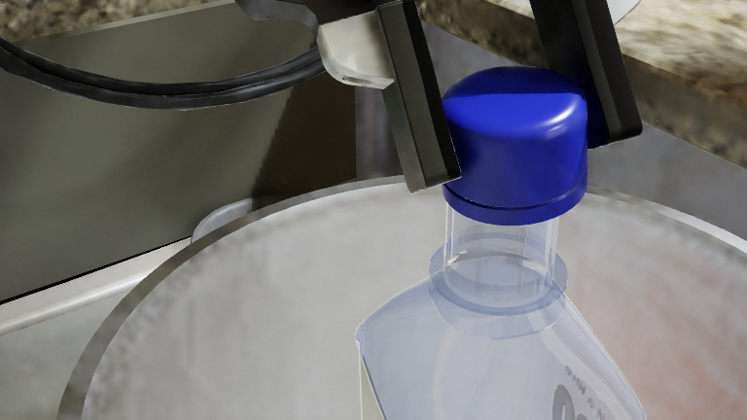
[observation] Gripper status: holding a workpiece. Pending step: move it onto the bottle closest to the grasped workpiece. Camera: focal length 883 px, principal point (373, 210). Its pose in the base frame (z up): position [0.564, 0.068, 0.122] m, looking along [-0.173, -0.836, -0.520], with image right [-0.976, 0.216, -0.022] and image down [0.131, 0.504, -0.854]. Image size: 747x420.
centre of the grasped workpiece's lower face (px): (513, 182)
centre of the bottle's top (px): (503, 196)
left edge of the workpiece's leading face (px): (442, 183)
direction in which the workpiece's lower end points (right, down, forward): [0.12, 0.81, 0.58]
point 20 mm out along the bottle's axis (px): (508, 113)
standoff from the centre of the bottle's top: 2.7 mm
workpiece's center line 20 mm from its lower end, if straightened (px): (519, 98)
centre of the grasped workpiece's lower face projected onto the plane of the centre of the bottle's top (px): (512, 193)
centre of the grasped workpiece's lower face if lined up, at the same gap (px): (503, 185)

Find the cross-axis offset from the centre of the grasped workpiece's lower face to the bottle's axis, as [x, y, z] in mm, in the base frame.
[2.5, 0.7, 0.0]

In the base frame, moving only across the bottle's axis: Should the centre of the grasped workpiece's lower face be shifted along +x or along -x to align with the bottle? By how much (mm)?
+x, 2.5 mm

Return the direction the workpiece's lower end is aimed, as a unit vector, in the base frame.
[-0.12, -0.05, -0.99]

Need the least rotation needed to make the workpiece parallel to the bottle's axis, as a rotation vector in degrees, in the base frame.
[3, -7, 0]

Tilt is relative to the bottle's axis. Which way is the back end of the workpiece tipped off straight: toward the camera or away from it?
The back end is tipped toward the camera.

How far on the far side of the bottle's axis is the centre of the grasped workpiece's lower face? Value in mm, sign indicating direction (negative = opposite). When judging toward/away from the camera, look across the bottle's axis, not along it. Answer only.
1.5

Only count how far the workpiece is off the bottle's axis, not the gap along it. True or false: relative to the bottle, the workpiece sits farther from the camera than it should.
True

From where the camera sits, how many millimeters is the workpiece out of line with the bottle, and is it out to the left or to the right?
2.1 mm, to the right

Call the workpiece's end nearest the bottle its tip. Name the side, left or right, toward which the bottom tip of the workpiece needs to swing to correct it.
left

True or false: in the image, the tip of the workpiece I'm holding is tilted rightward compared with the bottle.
True
